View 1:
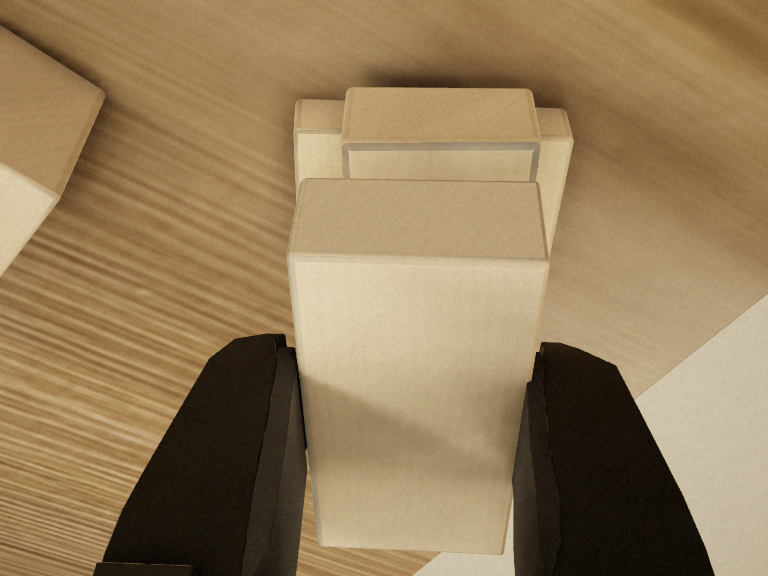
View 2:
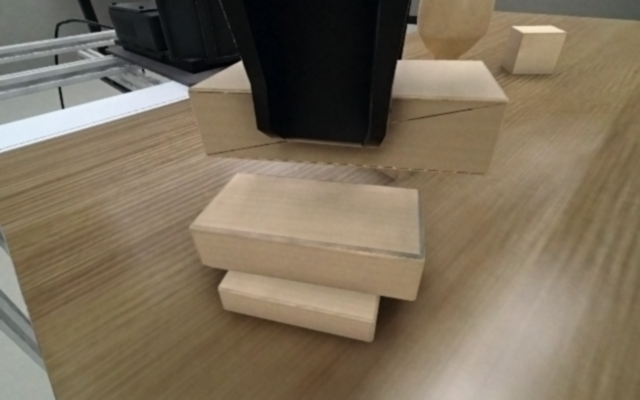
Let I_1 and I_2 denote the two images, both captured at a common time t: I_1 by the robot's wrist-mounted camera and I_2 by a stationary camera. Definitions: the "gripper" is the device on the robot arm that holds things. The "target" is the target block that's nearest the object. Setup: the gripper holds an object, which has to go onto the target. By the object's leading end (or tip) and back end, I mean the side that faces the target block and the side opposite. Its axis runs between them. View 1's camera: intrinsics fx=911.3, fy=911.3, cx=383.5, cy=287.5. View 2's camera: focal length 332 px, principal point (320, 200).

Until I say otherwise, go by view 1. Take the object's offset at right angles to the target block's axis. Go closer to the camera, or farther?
Farther.

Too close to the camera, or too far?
Too close.

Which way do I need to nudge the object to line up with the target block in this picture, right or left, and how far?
Right, 3.3 mm

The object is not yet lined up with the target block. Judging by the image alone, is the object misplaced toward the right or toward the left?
Toward the left

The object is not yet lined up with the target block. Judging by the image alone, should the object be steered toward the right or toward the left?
Toward the right
